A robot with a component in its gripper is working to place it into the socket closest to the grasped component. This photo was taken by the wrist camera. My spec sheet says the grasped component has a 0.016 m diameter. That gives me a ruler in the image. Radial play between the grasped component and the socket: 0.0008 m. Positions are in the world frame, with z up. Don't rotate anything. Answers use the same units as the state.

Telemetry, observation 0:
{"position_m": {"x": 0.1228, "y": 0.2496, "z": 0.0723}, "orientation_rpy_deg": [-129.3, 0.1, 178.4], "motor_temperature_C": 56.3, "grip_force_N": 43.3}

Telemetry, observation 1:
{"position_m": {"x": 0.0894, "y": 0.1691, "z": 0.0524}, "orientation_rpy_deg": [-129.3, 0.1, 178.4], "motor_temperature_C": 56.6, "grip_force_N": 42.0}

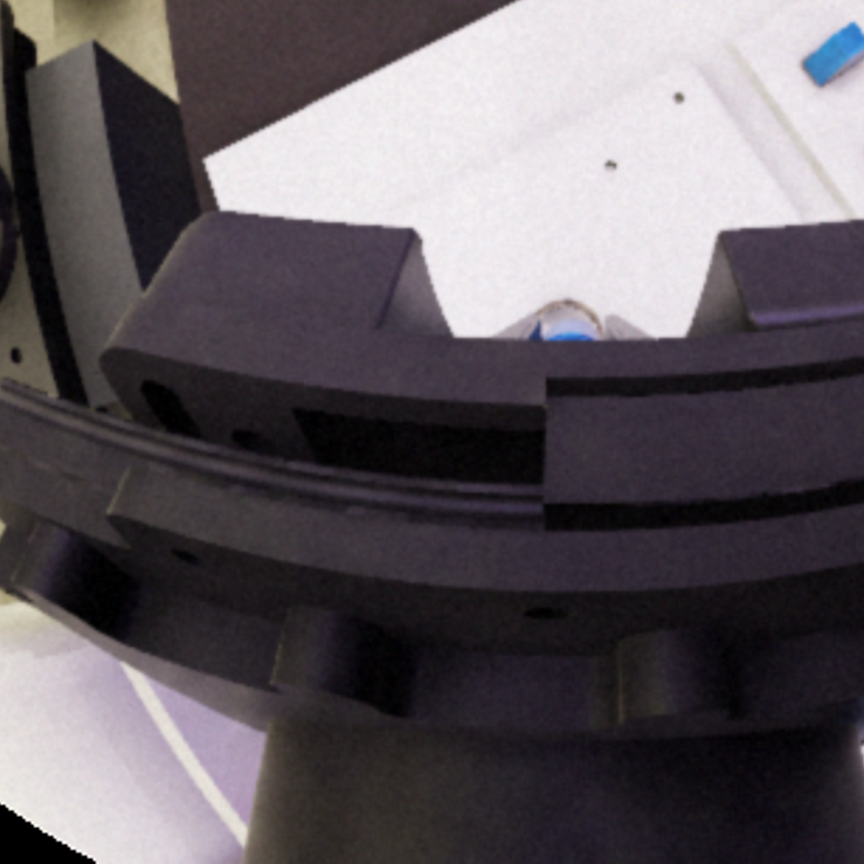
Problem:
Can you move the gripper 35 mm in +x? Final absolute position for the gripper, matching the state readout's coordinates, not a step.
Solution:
{"x": 0.1244, "y": 0.1691, "z": 0.0524}
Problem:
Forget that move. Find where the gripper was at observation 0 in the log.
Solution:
{"x": 0.1228, "y": 0.2496, "z": 0.0723}
